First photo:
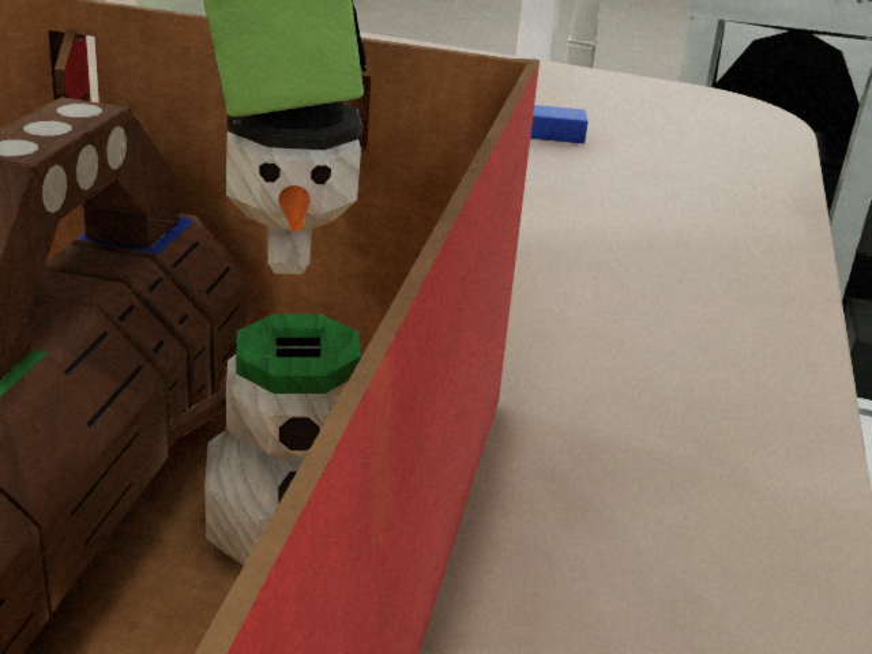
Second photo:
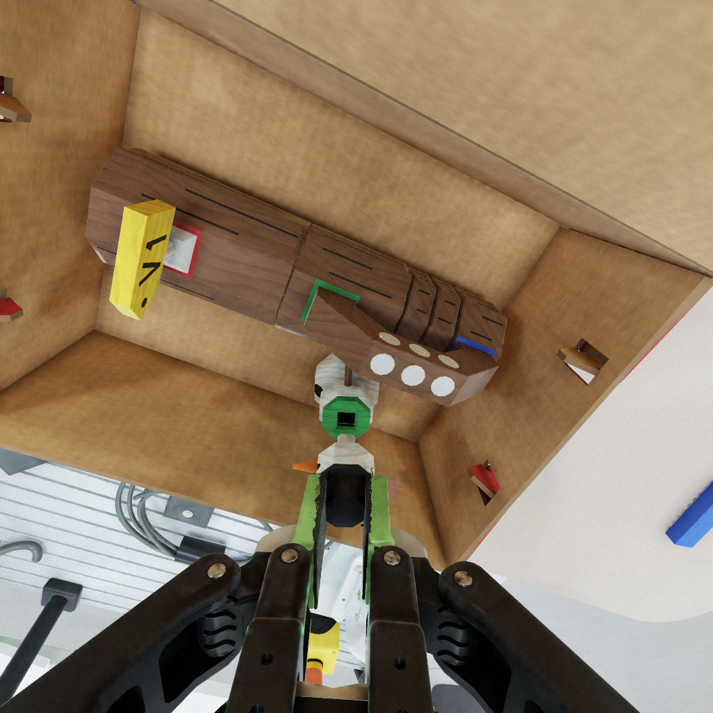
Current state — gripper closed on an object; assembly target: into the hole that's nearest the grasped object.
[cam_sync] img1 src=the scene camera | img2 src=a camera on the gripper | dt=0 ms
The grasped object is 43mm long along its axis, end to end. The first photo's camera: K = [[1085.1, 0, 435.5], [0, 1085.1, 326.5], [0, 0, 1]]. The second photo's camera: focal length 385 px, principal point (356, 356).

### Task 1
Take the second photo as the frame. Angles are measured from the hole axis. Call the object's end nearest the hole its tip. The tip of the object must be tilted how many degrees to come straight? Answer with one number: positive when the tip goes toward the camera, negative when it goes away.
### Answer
-2°

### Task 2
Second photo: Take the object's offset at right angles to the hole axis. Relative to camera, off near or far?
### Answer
Near
